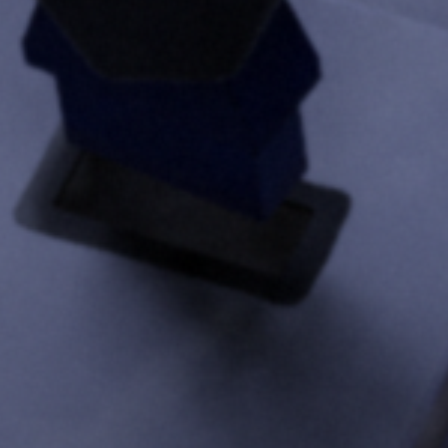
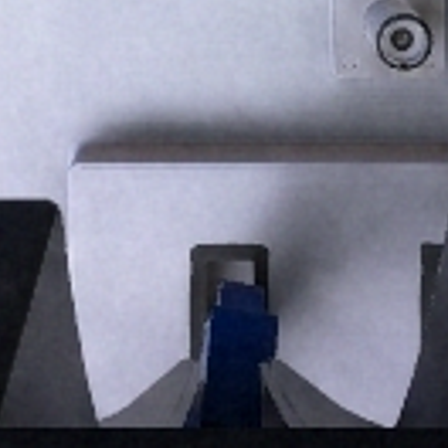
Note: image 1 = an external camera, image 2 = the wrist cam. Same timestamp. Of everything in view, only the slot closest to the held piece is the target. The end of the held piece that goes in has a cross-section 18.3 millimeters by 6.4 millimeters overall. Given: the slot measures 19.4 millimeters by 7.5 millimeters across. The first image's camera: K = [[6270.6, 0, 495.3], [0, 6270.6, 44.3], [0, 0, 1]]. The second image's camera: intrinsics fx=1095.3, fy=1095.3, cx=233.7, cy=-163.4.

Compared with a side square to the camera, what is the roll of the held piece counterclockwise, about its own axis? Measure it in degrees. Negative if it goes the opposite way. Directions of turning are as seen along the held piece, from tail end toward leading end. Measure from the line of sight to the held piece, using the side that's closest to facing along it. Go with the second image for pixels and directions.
-9.8

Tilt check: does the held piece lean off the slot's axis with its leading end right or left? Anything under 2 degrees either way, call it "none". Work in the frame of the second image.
none

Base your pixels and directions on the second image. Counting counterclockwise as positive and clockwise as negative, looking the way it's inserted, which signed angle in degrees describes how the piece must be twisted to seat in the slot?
10.1°

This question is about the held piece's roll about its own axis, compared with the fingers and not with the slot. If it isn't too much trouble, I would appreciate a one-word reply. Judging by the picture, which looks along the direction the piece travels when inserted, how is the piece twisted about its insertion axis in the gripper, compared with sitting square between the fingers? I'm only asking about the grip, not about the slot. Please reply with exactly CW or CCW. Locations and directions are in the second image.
CW

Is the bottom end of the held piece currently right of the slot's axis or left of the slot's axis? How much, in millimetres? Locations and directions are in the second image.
Right, 0.3 mm

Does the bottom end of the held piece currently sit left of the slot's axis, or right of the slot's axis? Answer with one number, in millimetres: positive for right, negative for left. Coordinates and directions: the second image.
0.3

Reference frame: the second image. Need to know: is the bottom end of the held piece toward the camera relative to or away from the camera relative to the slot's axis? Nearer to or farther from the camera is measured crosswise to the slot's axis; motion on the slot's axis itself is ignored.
Toward

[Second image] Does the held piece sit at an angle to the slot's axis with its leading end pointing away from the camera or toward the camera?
Toward

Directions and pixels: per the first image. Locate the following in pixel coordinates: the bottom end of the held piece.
x=187, y=155

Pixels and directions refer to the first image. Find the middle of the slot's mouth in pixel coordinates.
x=183, y=207

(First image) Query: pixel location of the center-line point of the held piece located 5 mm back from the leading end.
x=179, y=111

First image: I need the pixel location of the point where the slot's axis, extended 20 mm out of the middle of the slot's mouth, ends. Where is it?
x=176, y=41

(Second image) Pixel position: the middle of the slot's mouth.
x=229, y=322

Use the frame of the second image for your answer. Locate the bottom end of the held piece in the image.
x=231, y=340

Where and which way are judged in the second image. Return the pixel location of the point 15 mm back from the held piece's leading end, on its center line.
x=230, y=404

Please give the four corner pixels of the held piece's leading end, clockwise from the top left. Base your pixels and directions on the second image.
x=221, y=279, x=264, y=286, x=241, y=401, x=199, y=393

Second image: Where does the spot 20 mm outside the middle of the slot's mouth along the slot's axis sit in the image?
x=229, y=390

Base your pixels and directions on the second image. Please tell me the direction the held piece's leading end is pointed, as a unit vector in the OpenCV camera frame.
[0.00, -0.12, 0.99]

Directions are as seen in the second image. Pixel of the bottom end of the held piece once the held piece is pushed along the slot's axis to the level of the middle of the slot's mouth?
x=231, y=318

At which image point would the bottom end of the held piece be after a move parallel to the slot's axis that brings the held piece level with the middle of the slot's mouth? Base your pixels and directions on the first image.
x=189, y=213
